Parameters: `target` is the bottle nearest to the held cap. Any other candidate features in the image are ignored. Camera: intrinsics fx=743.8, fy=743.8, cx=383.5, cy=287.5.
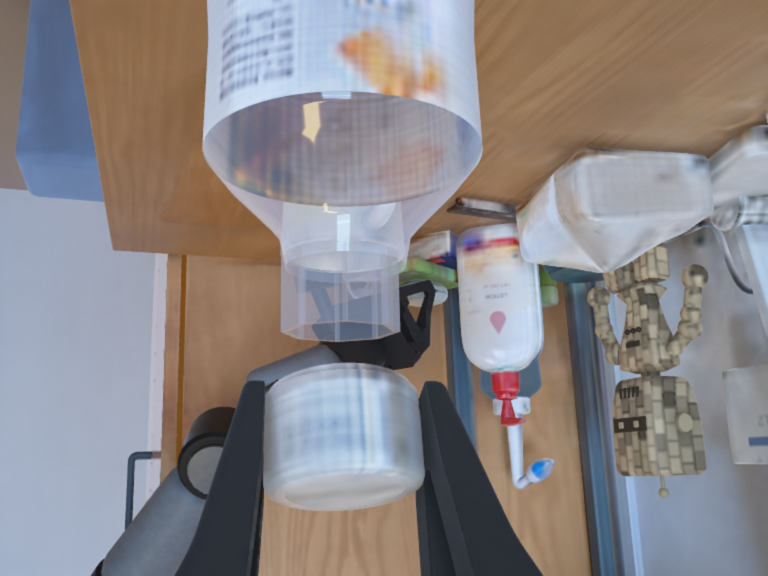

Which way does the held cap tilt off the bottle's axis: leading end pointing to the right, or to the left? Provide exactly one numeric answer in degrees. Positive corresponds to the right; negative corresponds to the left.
-2.4
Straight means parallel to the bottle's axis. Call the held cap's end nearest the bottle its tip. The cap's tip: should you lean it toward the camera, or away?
toward
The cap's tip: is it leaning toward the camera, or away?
away
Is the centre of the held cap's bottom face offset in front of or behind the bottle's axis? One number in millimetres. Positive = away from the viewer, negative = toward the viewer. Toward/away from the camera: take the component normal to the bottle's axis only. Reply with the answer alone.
-6.0
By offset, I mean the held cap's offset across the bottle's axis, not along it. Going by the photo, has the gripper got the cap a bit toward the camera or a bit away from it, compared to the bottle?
A bit toward the camera, 6.0 mm.
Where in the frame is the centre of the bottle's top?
(341, 331)
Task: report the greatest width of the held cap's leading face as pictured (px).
143 px
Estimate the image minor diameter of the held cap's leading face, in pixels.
56 px
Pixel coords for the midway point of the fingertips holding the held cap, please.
(343, 393)
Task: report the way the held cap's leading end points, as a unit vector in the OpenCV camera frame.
[-0.08, -0.86, 0.51]
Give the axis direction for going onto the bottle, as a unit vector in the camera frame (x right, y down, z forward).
[-0.03, -0.97, 0.24]
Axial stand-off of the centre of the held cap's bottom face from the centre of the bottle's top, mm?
12.5 mm
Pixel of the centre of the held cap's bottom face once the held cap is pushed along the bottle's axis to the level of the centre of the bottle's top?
(339, 326)
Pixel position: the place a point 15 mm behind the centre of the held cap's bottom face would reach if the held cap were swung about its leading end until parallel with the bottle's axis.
(340, 472)
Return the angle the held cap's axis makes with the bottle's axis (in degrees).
17.2°
